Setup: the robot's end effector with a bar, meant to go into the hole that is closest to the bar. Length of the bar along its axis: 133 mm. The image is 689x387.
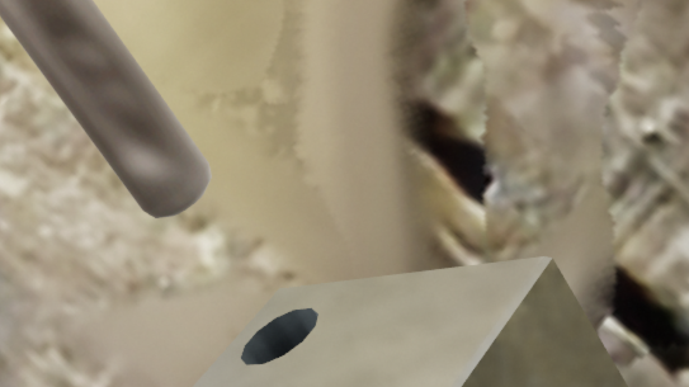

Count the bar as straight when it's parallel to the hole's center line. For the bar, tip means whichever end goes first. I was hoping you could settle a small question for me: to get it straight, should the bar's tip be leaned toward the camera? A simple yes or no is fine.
No

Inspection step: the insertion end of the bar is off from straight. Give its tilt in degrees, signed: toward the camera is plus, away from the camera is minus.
6°

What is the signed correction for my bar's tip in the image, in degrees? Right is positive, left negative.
-2°

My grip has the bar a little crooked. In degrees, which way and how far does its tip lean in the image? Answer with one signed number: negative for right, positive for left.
-2°

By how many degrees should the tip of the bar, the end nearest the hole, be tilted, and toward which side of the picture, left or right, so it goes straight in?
2° to the left
